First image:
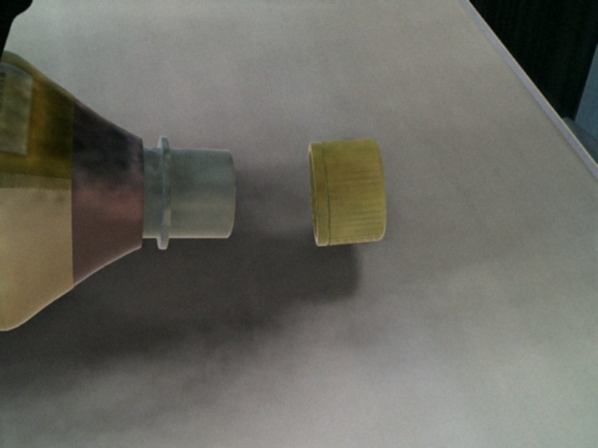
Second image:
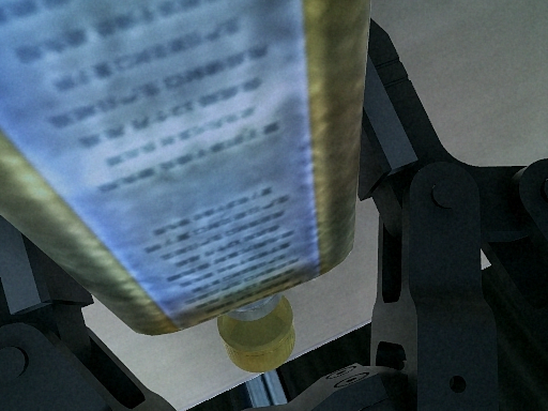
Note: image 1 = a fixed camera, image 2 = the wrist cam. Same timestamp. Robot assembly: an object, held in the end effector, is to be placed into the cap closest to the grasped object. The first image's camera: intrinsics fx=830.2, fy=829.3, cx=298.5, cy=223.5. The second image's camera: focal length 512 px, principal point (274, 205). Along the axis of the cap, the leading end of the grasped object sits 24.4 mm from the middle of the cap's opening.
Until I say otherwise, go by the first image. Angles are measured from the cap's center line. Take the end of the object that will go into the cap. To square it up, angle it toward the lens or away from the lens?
Toward the lens
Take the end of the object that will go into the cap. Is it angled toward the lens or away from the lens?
Away from the lens
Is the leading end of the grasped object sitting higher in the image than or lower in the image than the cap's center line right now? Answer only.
higher
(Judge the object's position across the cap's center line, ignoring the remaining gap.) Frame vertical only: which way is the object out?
Toward the top
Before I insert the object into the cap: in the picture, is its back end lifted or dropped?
Lifted
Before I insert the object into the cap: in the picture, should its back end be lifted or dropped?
Dropped
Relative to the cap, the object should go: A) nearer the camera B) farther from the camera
B
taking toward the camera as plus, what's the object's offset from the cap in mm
+2 mm
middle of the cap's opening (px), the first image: (313, 194)
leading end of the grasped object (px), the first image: (228, 193)
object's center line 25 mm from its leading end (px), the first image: (140, 192)
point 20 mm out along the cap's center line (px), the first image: (244, 199)
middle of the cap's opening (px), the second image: (254, 316)
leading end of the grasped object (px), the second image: (248, 287)
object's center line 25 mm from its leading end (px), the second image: (236, 257)
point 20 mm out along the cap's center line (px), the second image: (248, 288)
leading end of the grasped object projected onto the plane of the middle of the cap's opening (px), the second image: (256, 322)
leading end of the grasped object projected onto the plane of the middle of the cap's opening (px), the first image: (312, 187)
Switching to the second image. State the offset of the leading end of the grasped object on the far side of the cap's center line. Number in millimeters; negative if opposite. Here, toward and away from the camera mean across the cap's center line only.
-3
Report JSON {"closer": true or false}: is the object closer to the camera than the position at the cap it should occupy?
{"closer": true}
